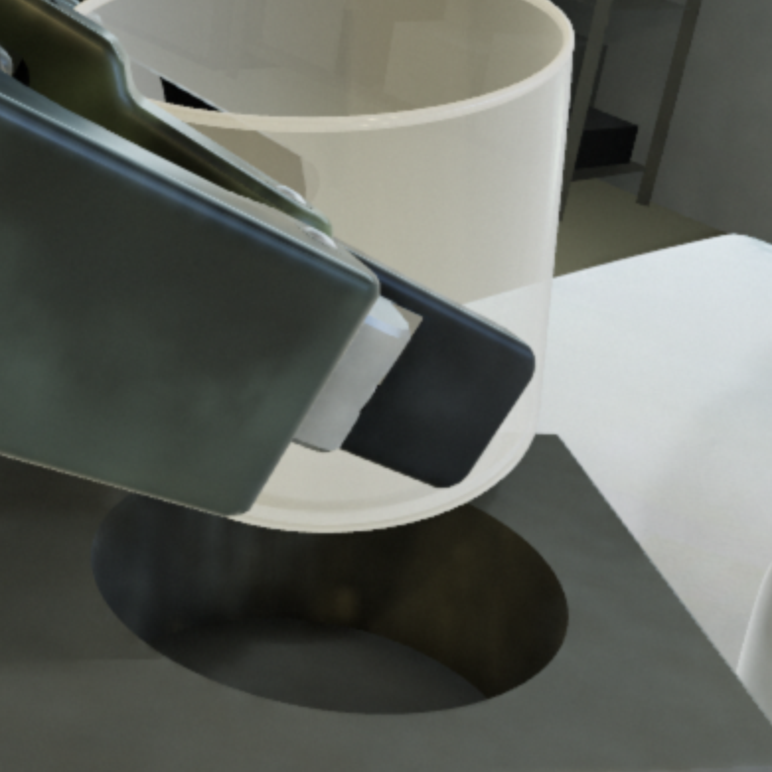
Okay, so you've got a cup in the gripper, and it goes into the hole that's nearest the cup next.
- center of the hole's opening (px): [336, 571]
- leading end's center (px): [338, 427]
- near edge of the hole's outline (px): [315, 708]
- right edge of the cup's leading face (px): [530, 431]
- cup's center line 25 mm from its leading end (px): [330, 275]
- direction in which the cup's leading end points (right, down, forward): [-0.03, 0.80, 0.60]
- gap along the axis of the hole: 8 mm
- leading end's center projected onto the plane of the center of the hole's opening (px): [330, 475]
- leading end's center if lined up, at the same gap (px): [345, 518]
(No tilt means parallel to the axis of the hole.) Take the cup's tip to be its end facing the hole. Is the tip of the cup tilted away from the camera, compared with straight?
Yes
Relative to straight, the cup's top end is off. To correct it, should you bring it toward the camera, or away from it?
away
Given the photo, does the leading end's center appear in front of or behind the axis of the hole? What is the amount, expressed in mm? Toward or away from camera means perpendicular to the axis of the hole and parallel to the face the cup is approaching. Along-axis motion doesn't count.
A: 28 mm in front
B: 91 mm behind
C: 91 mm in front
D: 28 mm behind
D
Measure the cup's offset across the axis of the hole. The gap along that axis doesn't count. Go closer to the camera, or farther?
Closer.
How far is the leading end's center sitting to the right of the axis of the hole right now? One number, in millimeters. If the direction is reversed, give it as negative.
-3
